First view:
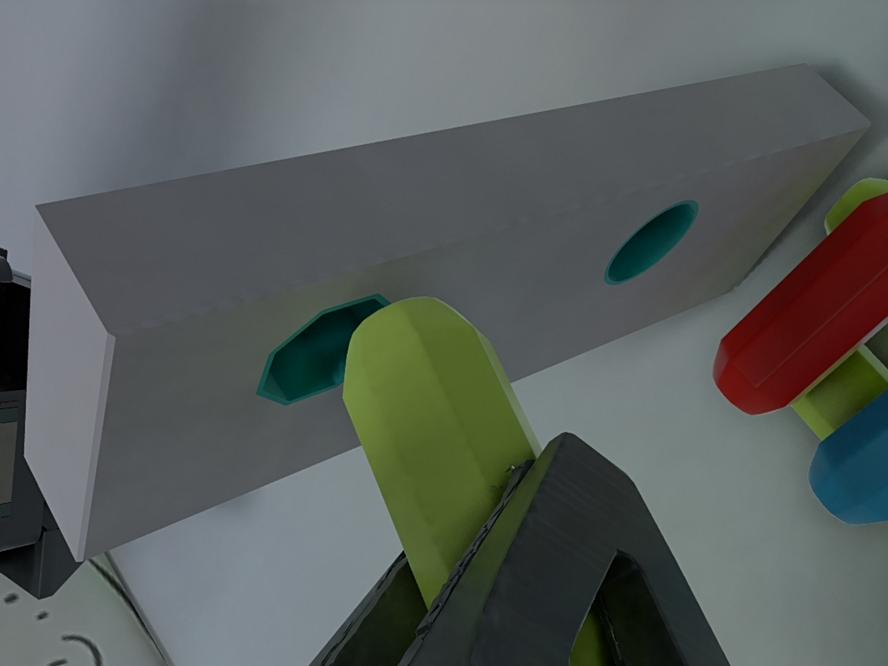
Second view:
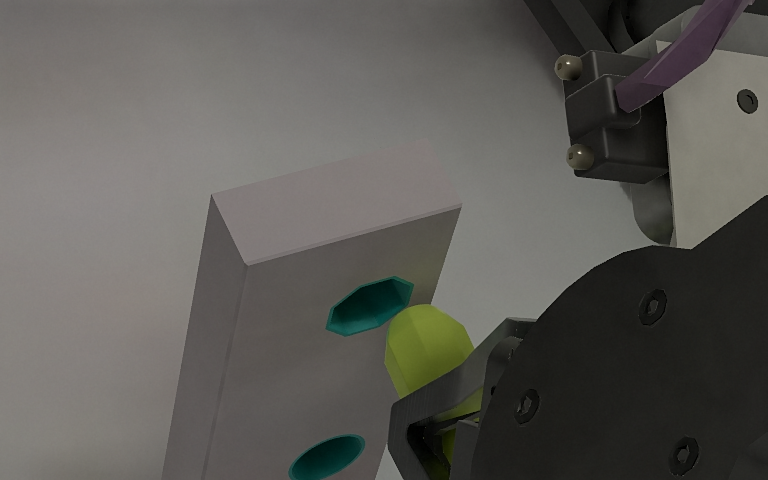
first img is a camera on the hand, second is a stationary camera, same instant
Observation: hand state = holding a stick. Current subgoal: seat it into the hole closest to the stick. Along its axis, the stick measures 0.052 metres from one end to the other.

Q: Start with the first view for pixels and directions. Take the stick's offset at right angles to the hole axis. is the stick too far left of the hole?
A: no

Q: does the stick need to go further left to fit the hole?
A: yes

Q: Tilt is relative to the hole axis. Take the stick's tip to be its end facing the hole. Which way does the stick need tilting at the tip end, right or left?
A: Left

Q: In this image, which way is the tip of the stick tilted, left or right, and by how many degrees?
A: Right, 11.2 degrees

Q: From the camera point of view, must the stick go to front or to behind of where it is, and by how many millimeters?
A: To behind, 6 mm

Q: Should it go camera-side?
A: No.
